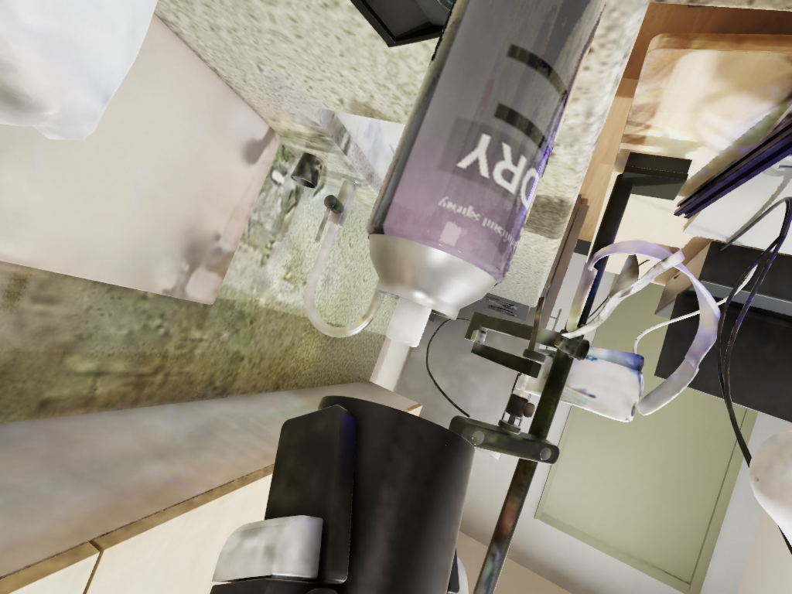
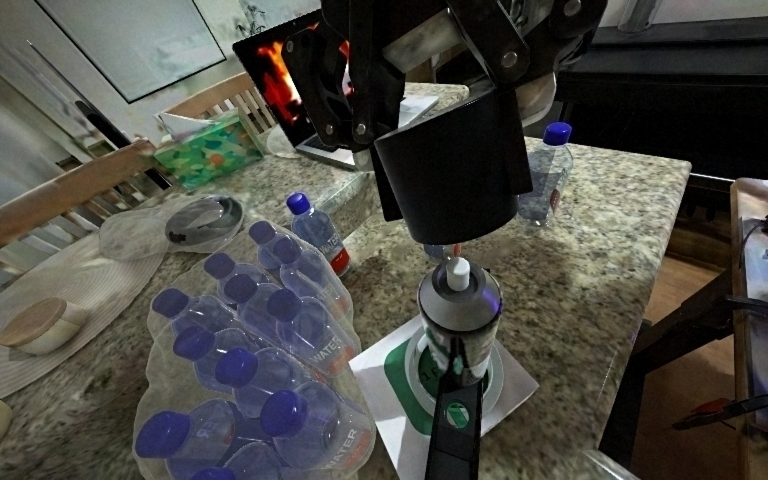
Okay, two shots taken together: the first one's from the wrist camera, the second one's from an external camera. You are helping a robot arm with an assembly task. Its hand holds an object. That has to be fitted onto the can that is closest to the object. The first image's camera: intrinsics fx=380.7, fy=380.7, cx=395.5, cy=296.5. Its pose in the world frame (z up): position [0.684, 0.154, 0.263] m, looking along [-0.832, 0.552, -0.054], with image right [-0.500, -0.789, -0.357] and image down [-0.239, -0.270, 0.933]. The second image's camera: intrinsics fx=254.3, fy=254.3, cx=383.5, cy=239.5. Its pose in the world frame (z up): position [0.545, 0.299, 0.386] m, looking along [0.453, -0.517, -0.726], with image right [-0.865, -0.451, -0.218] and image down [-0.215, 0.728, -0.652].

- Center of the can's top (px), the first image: (400, 342)
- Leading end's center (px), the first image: (396, 426)
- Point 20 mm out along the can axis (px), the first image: (380, 396)
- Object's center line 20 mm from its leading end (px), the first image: (375, 492)
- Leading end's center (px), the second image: (460, 216)
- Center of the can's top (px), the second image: (457, 265)
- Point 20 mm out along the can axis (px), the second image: (457, 240)
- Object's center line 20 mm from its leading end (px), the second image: (448, 178)
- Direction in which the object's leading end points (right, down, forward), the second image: [0.38, 0.84, 0.39]
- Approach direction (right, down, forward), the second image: [0.22, 0.65, 0.73]
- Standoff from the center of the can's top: 25 mm
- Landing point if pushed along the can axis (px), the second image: (460, 249)
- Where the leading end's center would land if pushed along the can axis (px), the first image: (423, 352)
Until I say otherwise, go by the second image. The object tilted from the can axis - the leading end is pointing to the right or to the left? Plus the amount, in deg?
15 degrees right
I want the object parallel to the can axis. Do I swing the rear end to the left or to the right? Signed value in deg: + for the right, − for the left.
+15
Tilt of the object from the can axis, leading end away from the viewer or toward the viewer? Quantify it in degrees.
20 degrees toward
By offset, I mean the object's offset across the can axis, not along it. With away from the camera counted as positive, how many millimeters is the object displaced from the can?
11 mm
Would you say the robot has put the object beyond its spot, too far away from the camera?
Yes
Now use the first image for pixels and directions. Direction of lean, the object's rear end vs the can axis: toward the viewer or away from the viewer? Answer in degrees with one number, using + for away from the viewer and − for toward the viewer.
-24
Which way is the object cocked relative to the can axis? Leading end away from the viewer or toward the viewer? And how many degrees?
24 degrees away
